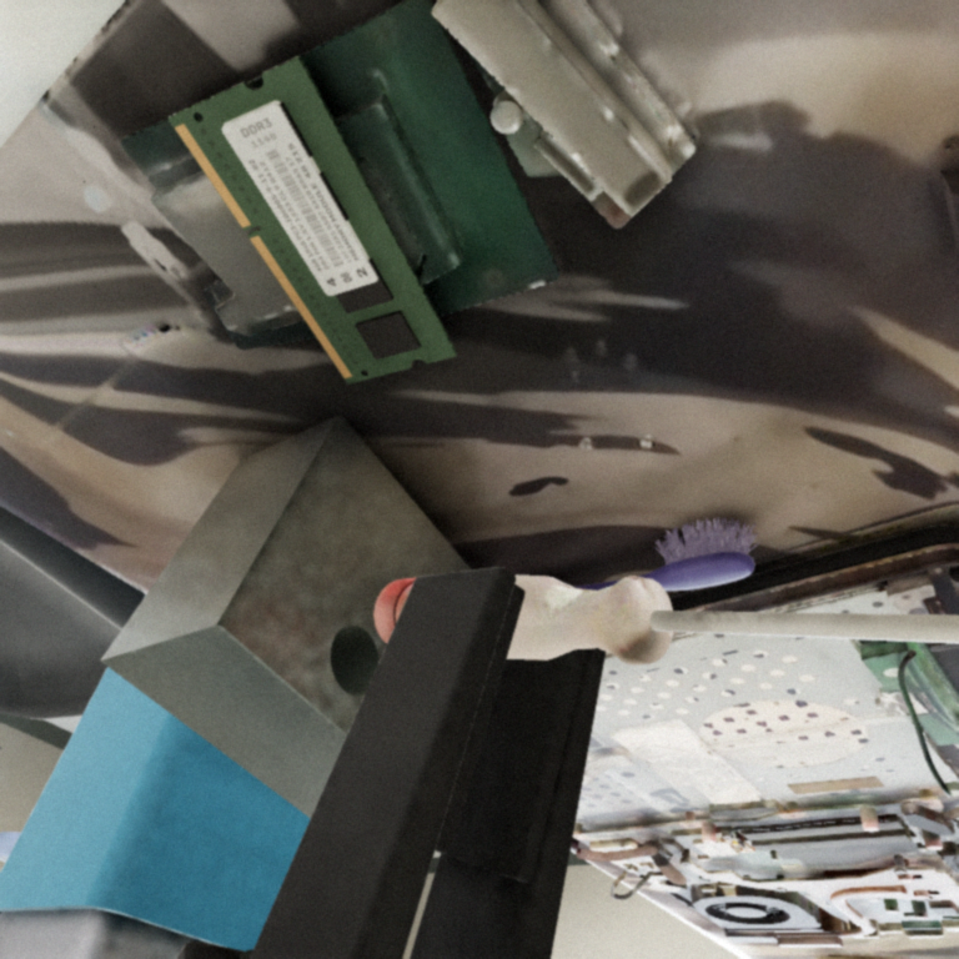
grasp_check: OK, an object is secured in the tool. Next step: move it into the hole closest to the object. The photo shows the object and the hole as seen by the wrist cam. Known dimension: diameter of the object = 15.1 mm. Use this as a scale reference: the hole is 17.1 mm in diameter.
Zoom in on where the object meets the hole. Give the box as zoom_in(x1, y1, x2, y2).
zoom_in(170, 350, 690, 870)
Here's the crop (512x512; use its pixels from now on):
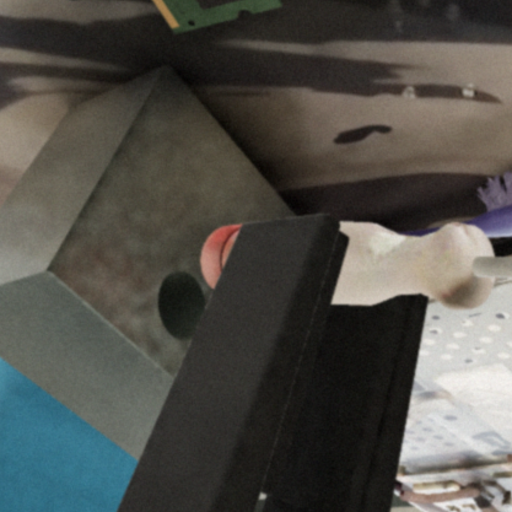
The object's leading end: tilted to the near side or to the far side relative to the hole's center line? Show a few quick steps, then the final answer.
If it were straight, the object would be seen about 52° from end-on
It's seen about 33° from end-on
Its rear end leans 52 - 33 = 19° to the near side, so its leading end points to the far side
=> far side
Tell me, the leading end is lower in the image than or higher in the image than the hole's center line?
higher
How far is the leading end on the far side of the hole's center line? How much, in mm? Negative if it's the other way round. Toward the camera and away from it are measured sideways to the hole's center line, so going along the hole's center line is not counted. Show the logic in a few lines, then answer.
Leading end at [226, 259], hole at [182, 305]
Gap along the axis ≈ 24.5 mm
Pushed straight in, it lands at [146, 280]
Its miss has a component of 30.3 px to the near side
Scale that way ≈ 2.91 px/mm
Offset = 30.3 / 2.91 = 10.4 mm
=> -10.4
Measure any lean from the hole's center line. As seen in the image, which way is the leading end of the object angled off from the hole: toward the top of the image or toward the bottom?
top
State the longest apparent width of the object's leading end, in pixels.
68
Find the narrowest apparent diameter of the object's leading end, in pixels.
56
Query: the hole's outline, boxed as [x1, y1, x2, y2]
[157, 270, 206, 341]
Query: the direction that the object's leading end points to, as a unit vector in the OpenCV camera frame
[-0.63, 0.12, 0.77]
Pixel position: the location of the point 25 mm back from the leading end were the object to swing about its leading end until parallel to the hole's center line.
[320, 234]
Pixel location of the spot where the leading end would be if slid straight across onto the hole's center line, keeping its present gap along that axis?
[261, 286]
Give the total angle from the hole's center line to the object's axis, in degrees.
22
